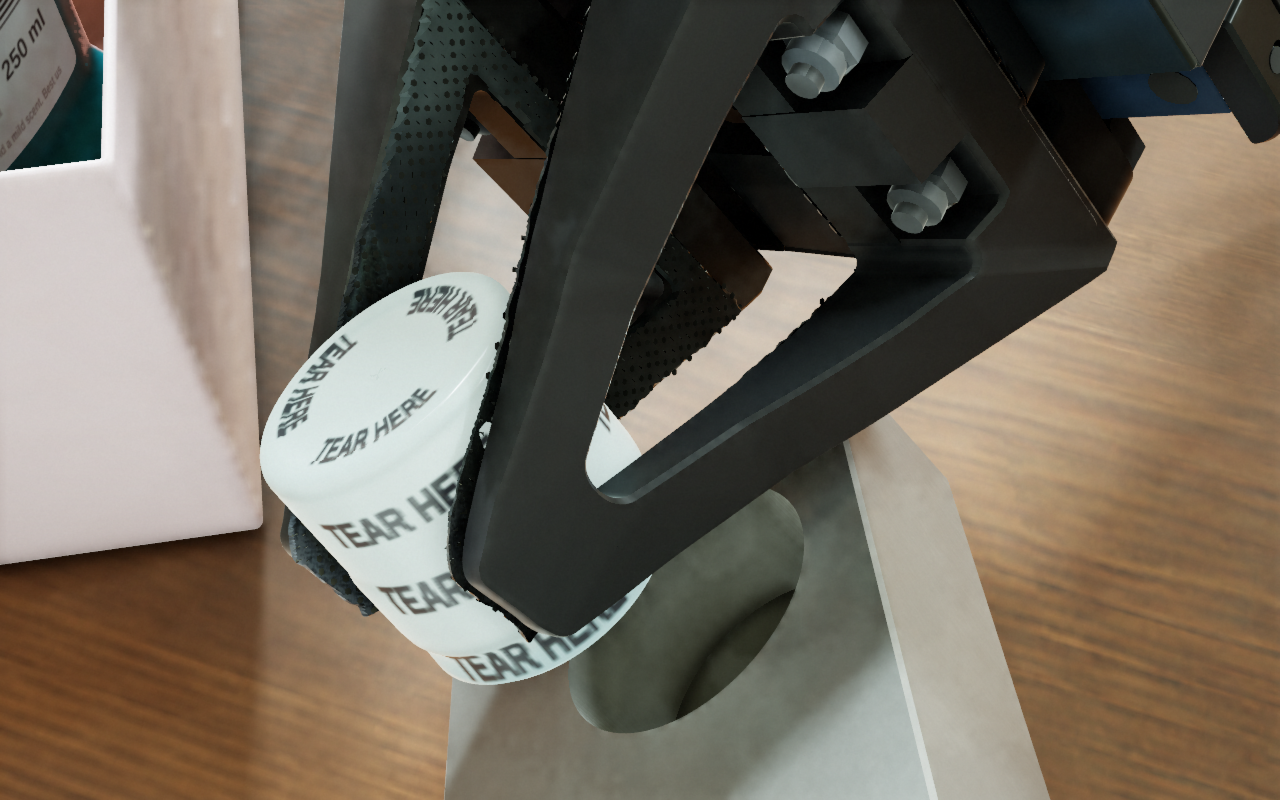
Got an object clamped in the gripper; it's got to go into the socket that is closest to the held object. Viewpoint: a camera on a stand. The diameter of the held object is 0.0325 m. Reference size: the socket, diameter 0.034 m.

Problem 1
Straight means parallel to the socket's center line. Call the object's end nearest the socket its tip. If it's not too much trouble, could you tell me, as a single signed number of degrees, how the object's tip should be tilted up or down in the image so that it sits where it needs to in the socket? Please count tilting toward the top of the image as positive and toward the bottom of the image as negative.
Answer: +6°
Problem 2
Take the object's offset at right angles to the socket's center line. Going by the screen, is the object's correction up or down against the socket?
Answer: The correction is up on the screen.
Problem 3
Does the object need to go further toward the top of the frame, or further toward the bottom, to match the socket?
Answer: Further toward the top
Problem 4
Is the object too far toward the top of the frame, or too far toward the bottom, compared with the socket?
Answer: Too far toward the bottom
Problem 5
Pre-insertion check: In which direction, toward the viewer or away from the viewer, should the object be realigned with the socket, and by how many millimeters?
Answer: Toward the viewer, 2 mm
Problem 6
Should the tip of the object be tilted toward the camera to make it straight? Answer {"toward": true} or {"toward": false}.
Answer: {"toward": true}
